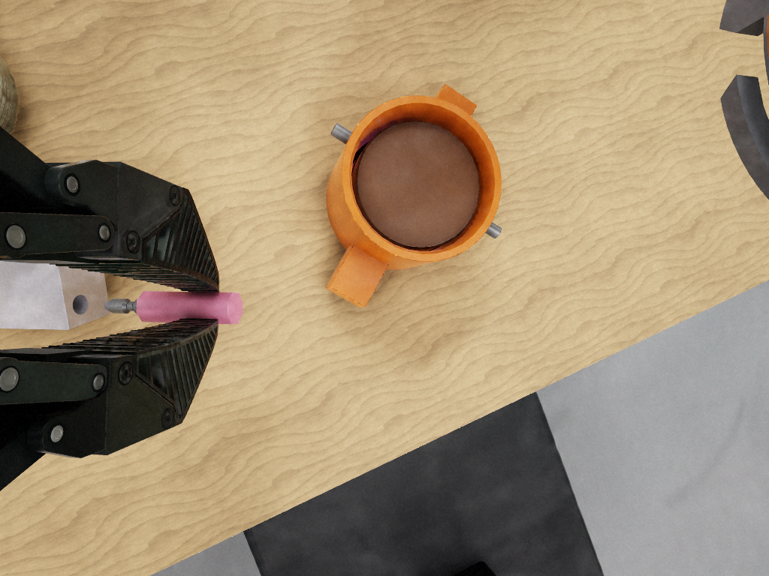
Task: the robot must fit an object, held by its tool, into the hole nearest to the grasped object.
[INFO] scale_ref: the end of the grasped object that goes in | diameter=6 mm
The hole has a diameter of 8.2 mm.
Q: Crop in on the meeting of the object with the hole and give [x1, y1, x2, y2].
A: [30, 230, 180, 380]
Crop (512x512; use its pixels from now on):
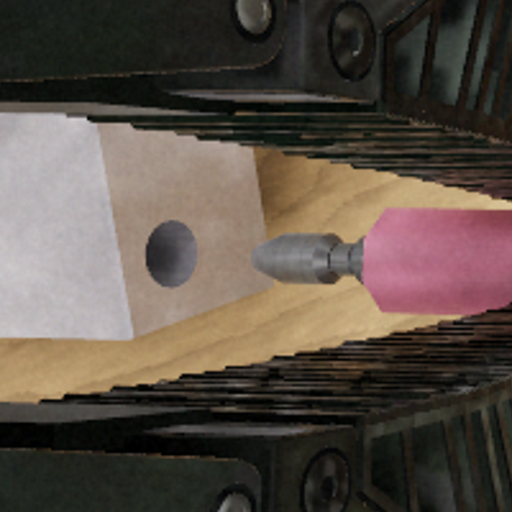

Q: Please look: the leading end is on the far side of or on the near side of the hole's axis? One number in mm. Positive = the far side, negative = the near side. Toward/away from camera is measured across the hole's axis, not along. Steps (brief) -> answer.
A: Leading end at (258, 257), hole at (171, 254)
Gap along the axis ≈ 15.2 mm
Pushed straight in, it lands at (147, 256)
Its miss has a component of 24.8 px to the near side
Scale that way ≈ 6.51 px/mm
Offset = 24.8 / 6.51 = 3.8 mm
Answer: -3.8

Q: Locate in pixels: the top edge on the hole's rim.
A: (173, 220)

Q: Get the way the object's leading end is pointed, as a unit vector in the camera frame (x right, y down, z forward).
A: [-0.98, -0.01, 0.19]

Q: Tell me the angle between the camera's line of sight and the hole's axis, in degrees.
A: 48 degrees

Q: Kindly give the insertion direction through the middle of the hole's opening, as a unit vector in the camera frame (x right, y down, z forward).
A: [-0.98, 0.00, 0.20]
